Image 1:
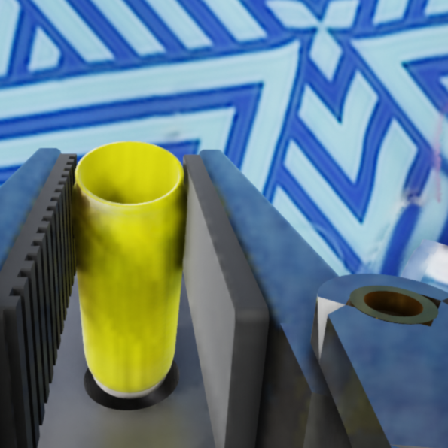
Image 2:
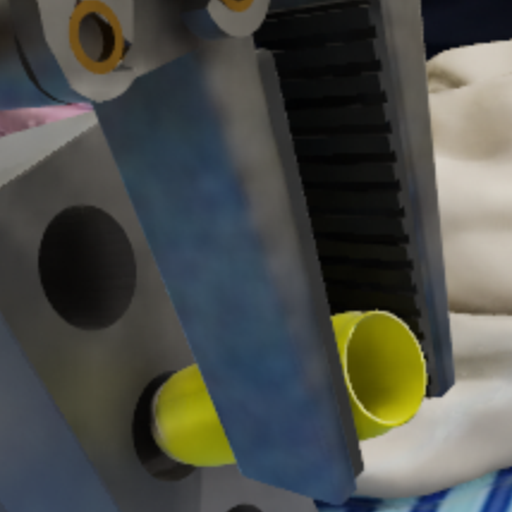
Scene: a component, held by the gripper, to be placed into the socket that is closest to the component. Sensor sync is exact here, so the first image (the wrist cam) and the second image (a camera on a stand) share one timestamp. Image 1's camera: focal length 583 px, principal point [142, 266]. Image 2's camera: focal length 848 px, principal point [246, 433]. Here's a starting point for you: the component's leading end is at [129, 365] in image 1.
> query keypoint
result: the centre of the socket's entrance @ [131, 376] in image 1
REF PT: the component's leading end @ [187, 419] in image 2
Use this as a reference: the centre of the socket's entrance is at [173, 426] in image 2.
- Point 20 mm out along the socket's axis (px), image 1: [124, 308]
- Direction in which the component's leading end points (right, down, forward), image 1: [-0.02, 0.69, 0.72]
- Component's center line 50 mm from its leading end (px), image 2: [353, 377]
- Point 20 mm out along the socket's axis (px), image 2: [245, 432]
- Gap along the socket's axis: 5.0 mm
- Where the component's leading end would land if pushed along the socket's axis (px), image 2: [170, 418]
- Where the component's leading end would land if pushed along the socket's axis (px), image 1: [131, 381]
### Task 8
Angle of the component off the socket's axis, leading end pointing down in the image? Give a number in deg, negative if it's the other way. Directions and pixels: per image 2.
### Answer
10.0
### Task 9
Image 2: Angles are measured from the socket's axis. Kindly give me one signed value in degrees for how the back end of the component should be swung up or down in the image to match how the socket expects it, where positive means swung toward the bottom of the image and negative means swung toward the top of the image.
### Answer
+10.0°
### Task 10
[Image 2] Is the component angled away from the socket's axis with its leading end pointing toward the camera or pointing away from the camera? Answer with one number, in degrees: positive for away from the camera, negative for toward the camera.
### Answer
13.9
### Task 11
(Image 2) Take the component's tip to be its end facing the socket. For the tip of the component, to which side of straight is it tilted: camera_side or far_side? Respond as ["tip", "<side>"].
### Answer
["tip", "far_side"]
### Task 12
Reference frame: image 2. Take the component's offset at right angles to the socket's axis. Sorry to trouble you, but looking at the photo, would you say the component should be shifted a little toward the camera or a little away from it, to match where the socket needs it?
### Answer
away
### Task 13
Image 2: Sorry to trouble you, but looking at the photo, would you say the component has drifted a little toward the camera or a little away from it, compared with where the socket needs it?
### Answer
toward
